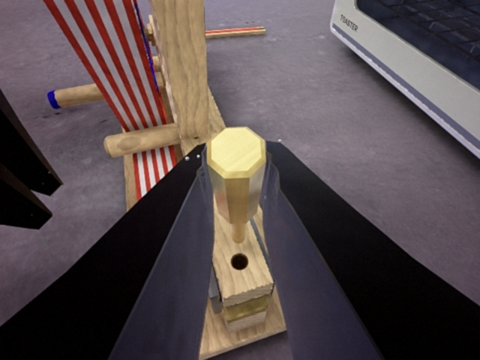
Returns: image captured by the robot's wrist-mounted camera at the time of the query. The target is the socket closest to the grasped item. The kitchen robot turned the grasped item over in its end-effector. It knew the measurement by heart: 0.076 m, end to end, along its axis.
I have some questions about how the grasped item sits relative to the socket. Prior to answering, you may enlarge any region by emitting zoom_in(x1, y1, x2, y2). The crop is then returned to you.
zoom_in(170, 180, 300, 310)
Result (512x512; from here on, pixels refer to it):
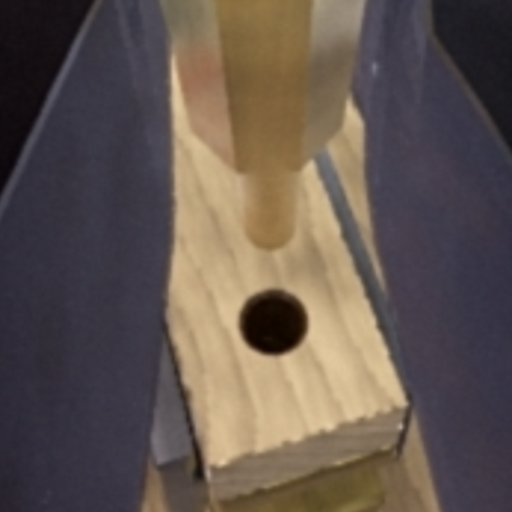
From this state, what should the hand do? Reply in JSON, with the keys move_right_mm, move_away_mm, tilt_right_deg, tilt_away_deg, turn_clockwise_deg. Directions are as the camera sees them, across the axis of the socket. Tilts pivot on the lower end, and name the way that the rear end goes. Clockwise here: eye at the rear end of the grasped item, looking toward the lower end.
{"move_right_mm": 0.3, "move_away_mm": -8.6, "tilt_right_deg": 0, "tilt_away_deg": 16, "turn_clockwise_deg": 0}
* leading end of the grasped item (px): (269, 226)
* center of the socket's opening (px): (273, 321)
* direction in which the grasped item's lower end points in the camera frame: [0.00, 0.41, 0.91]
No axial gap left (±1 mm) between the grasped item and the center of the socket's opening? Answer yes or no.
no
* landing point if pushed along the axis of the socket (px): (269, 250)
